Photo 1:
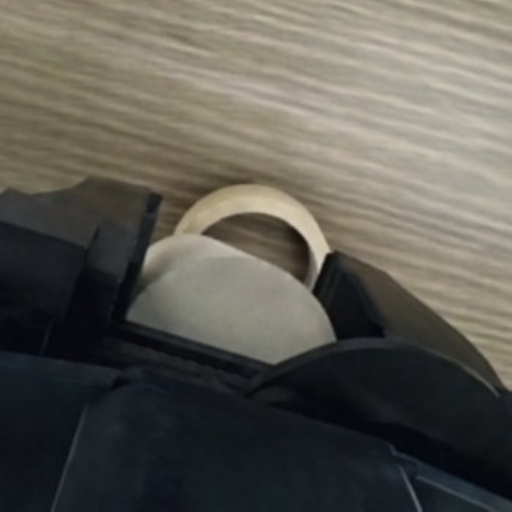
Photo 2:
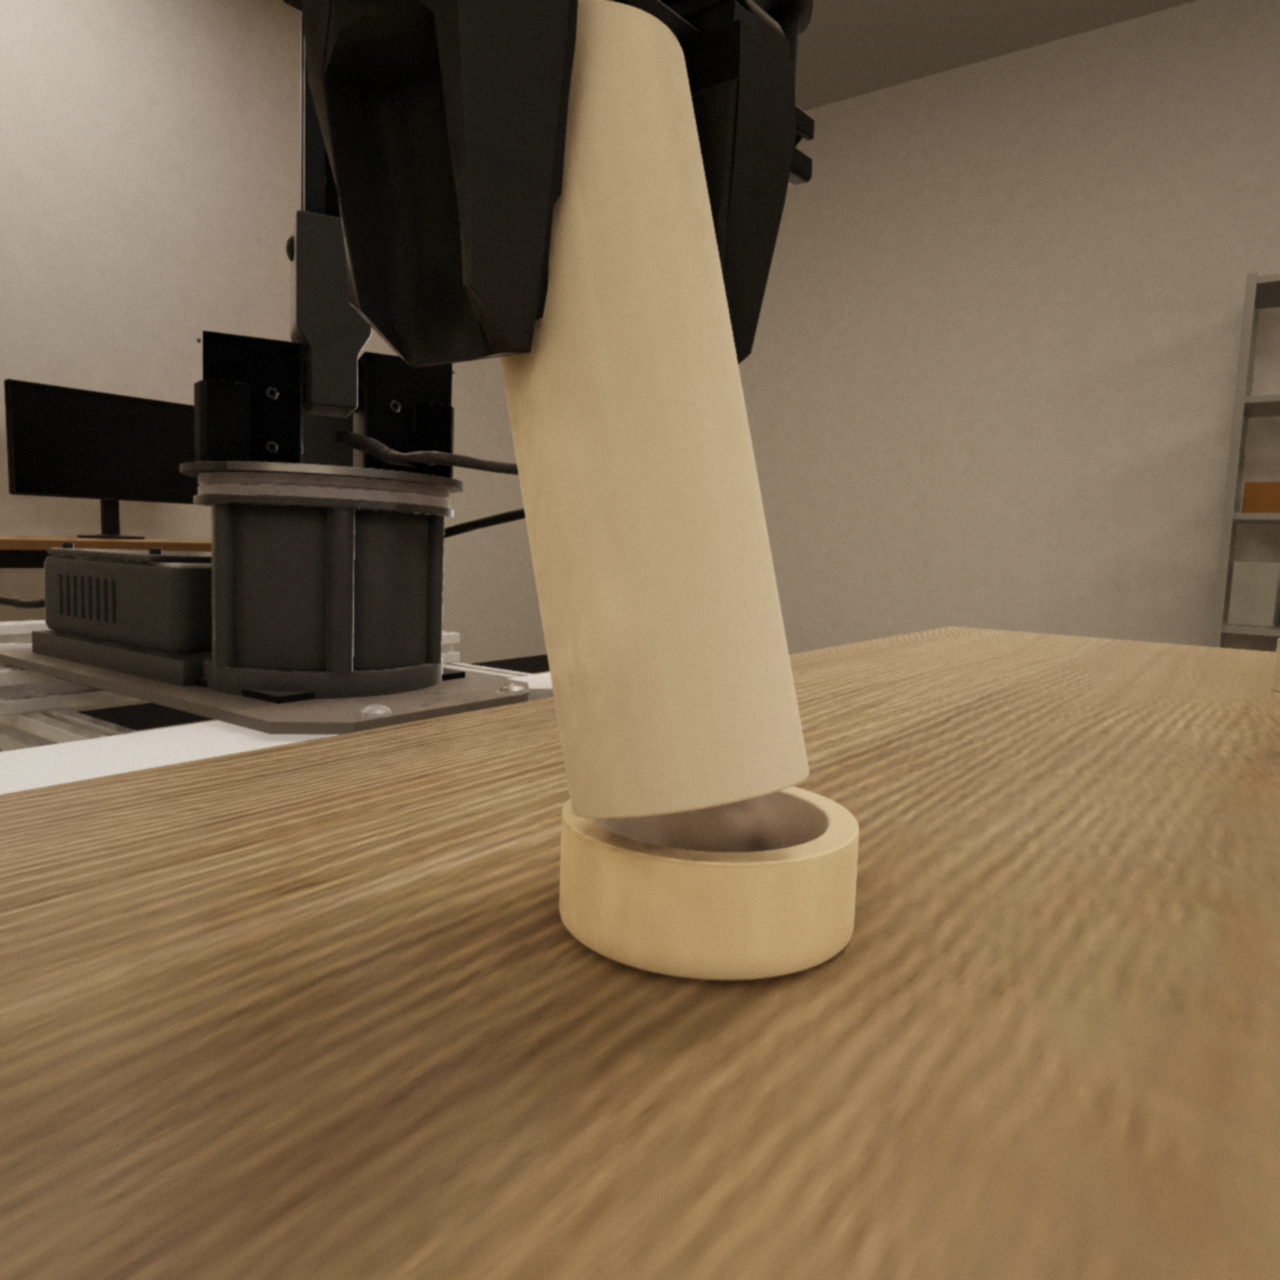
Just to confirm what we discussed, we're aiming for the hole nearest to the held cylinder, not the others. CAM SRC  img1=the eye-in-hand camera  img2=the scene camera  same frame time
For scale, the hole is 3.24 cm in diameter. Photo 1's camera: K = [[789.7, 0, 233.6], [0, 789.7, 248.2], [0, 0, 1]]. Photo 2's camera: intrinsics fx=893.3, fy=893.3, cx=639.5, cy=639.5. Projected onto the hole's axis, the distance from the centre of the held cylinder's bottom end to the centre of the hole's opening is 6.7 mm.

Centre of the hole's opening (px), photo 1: [250, 277]
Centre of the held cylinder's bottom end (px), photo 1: [188, 295]
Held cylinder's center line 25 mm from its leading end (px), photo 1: [194, 307]
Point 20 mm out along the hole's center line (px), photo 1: [256, 306]
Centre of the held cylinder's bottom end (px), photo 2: [690, 792]
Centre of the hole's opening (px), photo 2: [708, 810]
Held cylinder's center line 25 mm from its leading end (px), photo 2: [656, 591]
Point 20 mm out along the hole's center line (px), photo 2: [714, 668]
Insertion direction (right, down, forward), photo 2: [-0.03, 0.99, 0.11]
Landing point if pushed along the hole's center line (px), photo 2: [688, 845]
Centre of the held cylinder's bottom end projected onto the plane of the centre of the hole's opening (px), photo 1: [188, 285]
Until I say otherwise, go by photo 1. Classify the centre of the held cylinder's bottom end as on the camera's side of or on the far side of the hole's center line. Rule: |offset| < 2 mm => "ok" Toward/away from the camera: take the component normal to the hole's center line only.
ok
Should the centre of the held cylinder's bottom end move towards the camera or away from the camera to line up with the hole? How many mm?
0.9 mm towards
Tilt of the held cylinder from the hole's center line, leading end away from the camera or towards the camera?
Away
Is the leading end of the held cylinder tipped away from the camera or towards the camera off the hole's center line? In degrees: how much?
13 degrees away
